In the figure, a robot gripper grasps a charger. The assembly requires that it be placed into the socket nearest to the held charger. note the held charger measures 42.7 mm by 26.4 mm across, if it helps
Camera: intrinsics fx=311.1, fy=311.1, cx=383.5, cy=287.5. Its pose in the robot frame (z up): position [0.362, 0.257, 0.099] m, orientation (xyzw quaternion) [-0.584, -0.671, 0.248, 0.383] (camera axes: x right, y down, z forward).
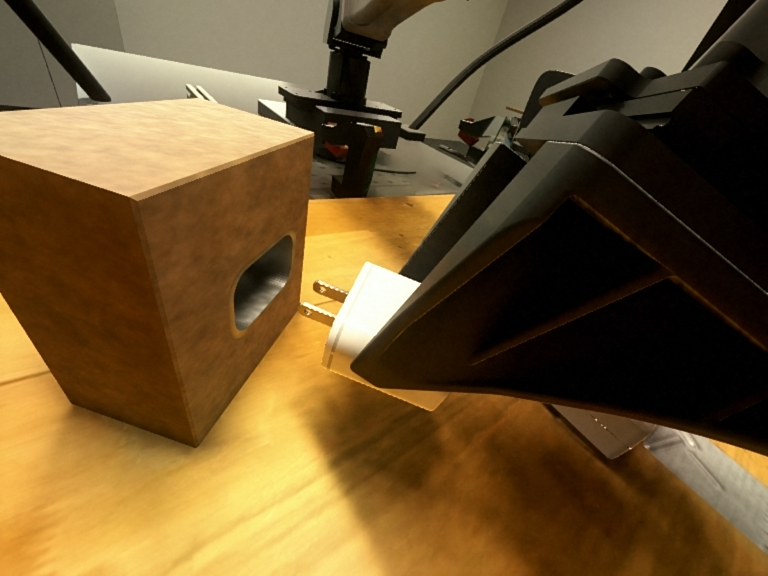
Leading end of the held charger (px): [306, 295]
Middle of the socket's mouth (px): [267, 279]
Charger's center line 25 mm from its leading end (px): [367, 319]
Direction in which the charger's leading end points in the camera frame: [-0.93, -0.37, 0.01]

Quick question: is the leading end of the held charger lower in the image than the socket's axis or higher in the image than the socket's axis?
Lower

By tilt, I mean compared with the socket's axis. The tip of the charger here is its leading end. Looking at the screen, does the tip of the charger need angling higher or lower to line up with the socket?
Lower

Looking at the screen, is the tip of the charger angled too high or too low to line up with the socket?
Too high

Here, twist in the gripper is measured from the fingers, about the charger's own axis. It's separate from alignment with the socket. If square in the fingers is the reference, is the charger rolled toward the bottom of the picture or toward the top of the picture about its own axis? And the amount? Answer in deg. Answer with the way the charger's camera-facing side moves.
Down, 16°

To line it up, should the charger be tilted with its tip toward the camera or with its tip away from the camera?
Tilt it 2° with its tip away from the camera.

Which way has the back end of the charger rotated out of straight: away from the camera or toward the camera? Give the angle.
Away from the camera, 2°

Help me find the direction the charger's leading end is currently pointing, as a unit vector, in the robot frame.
[-0.21, -0.98, 0.08]

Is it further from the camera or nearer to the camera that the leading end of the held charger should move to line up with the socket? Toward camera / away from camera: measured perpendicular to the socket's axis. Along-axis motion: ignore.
Further

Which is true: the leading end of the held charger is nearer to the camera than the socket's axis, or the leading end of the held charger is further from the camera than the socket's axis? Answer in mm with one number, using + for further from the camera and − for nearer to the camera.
-5

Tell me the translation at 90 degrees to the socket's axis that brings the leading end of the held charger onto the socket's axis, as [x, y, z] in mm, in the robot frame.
[-4.5, 0.9, -2.7]

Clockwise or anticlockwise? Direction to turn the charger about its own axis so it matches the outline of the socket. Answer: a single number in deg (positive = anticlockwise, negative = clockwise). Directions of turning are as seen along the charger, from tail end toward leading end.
-9

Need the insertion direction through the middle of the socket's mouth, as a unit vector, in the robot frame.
[-0.20, -0.98, 0.00]
